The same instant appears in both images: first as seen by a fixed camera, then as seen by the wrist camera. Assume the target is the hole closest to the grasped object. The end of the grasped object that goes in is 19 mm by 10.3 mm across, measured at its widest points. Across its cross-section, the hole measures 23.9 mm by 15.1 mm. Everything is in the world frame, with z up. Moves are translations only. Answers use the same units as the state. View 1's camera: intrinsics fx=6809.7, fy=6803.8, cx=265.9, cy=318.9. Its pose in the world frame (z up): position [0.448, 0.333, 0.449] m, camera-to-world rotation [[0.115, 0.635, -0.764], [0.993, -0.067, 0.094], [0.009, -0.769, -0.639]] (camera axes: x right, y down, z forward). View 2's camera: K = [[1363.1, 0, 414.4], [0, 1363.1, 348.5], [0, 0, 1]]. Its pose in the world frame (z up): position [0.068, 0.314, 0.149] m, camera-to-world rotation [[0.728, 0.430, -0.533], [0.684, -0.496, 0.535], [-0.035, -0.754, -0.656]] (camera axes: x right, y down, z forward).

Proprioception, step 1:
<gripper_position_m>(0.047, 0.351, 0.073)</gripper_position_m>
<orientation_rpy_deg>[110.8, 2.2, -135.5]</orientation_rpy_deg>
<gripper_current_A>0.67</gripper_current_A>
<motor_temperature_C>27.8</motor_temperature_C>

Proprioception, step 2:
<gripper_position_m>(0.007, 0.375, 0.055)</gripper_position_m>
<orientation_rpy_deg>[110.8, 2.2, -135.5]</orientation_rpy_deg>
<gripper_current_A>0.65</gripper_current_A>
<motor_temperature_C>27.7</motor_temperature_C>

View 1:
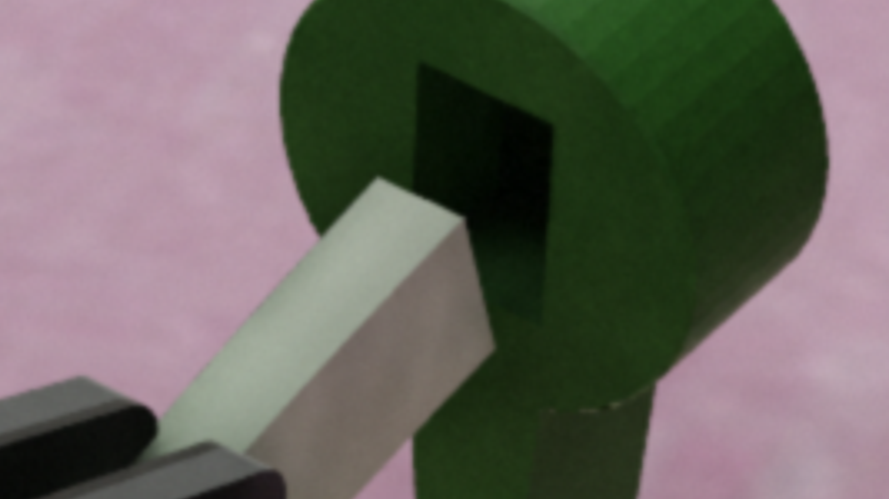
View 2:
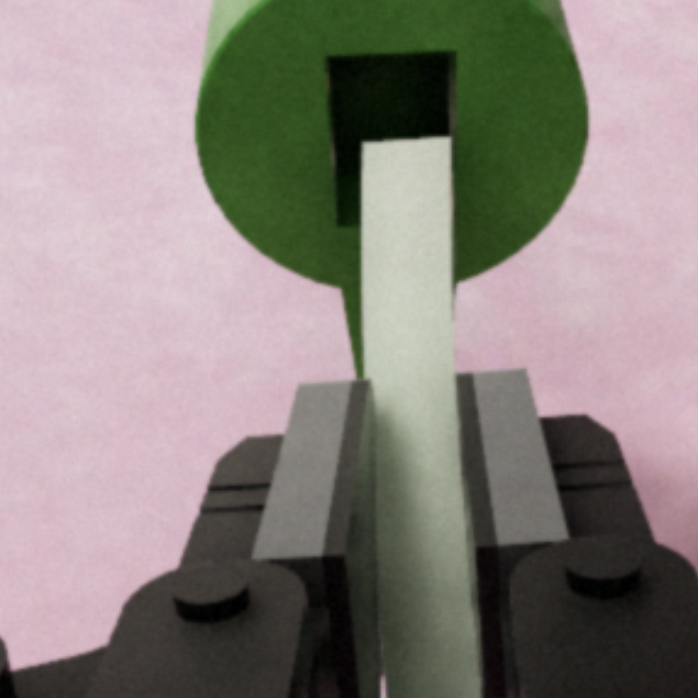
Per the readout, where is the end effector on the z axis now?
0.055 m

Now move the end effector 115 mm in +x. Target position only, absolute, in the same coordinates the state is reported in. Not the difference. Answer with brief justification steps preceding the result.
Now at (0.007, 0.375, 0.055)
Move by (0.115, 0.000, 0.000)
x: 0.007 + 0.115 = 0.122
y: 0.375 + 0.000 = 0.375
z: 0.055 + 0.000 = 0.055
Final answer: (0.122, 0.375, 0.055)

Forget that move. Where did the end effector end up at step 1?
(0.047, 0.351, 0.073)
